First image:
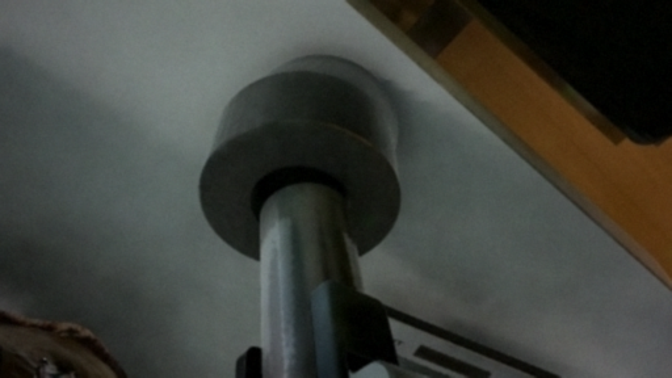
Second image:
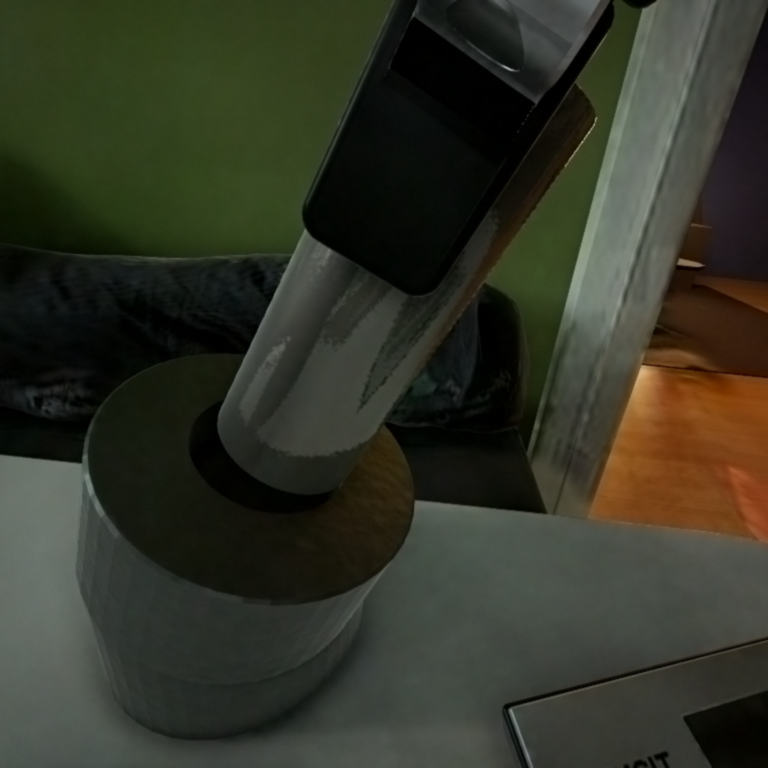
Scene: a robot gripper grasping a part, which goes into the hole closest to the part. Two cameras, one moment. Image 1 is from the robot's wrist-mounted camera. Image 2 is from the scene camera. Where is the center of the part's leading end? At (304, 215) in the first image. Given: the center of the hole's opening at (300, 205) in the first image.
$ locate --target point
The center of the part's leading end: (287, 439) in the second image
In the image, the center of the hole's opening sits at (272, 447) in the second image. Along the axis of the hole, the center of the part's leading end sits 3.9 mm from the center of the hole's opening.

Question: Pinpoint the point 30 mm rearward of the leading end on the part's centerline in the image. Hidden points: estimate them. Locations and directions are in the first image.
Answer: (312, 281)
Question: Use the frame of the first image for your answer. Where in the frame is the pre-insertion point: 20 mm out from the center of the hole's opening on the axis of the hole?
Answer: (296, 245)
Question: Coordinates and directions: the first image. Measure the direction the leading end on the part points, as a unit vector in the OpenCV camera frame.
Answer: [-0.12, -0.66, 0.74]
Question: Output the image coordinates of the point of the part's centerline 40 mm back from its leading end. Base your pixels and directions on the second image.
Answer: (372, 293)
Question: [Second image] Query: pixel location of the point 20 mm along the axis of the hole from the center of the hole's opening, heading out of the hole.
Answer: (298, 382)
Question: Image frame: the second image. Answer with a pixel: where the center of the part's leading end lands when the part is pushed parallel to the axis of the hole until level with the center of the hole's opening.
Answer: (282, 451)
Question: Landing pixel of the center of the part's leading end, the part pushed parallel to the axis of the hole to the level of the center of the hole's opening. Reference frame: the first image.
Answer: (305, 208)
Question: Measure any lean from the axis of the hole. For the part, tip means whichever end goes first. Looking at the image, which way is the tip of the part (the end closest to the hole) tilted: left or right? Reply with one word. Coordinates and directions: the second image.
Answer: left
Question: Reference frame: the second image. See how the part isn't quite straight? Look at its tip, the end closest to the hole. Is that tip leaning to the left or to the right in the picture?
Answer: Left
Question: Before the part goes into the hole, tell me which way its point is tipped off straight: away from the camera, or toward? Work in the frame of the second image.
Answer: Toward
